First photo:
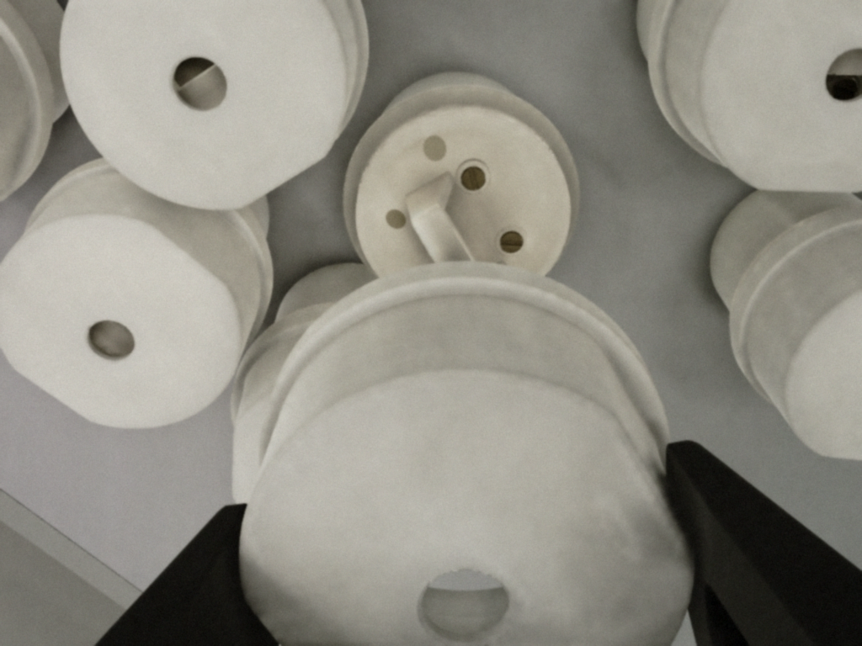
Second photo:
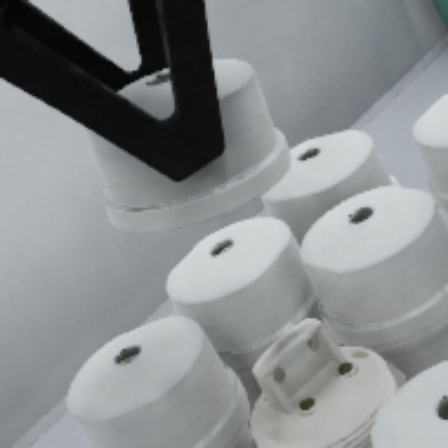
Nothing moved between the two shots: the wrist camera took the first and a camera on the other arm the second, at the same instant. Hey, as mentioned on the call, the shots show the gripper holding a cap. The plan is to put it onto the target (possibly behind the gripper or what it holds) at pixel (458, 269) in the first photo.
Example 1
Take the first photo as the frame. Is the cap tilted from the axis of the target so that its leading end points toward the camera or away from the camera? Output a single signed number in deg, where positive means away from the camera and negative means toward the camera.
8.3
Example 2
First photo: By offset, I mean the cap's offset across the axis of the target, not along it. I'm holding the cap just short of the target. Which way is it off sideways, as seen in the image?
Left.
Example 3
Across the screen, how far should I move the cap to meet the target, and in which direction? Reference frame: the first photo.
2.1 mm to the right
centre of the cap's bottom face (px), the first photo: (463, 448)
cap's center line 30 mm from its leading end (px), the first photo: (465, 601)
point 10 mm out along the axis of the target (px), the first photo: (461, 294)
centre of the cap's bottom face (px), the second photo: (200, 186)
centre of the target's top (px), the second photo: (284, 340)
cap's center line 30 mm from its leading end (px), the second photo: (164, 82)
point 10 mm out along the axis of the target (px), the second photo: (269, 313)
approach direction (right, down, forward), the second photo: [0.41, 0.85, 0.34]
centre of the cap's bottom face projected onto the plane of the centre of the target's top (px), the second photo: (281, 337)
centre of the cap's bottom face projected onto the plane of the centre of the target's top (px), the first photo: (447, 271)
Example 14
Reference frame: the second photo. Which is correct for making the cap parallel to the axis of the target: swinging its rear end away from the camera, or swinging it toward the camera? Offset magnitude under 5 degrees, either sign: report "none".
none
